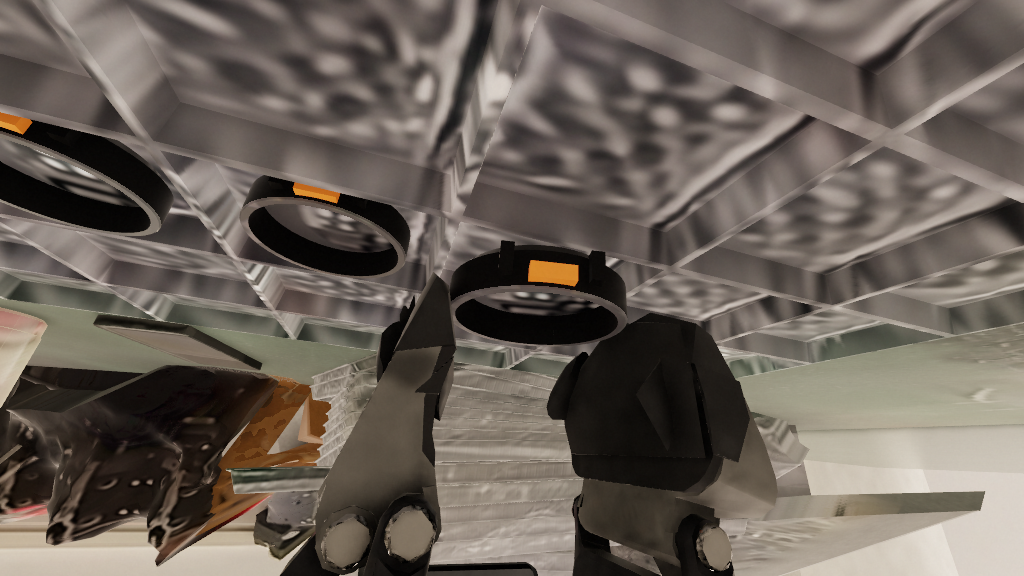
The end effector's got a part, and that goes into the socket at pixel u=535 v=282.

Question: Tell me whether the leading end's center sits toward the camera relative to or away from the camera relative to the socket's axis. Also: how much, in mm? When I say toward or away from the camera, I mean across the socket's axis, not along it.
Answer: 28.0 mm toward
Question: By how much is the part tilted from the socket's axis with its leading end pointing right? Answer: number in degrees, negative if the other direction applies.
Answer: 0
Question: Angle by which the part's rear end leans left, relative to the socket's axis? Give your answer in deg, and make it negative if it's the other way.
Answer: 0
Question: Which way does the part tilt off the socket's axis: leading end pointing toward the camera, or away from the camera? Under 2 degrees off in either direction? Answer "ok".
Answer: ok
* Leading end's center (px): (537, 282)
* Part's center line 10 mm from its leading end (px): (535, 316)
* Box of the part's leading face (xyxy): [458, 241, 619, 309]
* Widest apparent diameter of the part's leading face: 161 px
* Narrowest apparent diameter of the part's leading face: 68 px
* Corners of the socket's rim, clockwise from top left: (460, 220), (664, 269), (582, 320), (433, 293)
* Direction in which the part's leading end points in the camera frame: [0.07, -0.91, 0.40]
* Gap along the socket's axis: 13.0 mm
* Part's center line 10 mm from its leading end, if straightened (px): (535, 315)
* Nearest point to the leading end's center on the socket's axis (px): (534, 316)
